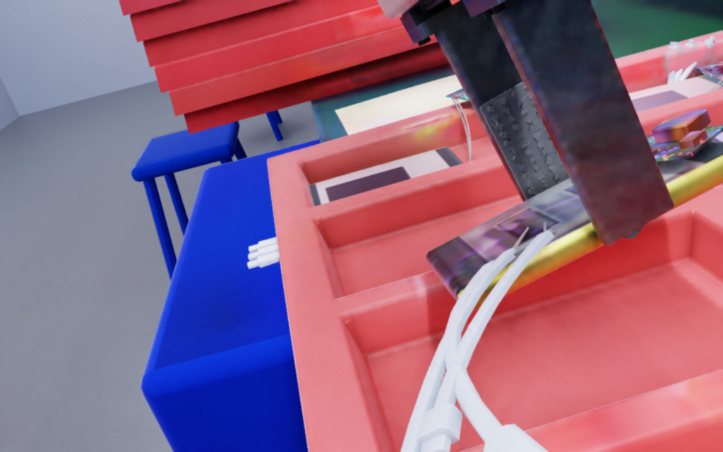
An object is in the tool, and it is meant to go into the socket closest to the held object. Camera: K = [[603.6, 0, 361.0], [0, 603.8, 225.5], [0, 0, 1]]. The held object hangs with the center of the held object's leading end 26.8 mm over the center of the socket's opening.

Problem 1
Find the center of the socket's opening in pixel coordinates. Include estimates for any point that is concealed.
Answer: (569, 317)
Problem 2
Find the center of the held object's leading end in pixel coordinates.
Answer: (576, 226)
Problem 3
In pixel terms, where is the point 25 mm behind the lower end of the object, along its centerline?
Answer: (552, 169)
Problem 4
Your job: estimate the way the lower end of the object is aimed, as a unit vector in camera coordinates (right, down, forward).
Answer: [0.45, 0.86, 0.23]
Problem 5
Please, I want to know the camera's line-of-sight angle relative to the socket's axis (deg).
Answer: 52°
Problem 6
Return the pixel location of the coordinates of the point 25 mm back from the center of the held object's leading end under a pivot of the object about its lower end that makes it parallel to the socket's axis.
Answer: (572, 167)
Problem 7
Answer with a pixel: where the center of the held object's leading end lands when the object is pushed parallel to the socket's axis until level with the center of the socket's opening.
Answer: (580, 283)
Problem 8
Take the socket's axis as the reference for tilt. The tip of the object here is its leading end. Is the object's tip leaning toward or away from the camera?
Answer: It's leaning toward the camera.
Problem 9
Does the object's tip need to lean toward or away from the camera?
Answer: It needs to lean away from the camera.
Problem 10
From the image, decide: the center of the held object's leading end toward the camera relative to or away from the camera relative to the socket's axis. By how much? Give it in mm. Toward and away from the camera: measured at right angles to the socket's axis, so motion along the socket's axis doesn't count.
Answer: Away, 22 mm
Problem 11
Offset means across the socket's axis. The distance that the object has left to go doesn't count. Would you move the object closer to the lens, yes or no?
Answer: Yes
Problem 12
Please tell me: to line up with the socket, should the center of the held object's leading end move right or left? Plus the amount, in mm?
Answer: Left, 5 mm
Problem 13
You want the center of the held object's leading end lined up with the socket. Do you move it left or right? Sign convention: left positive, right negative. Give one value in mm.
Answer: 5
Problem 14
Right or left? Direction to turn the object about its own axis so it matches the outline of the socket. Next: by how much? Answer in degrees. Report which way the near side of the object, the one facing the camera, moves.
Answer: 0°
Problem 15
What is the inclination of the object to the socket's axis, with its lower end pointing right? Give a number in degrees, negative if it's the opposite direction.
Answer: 17
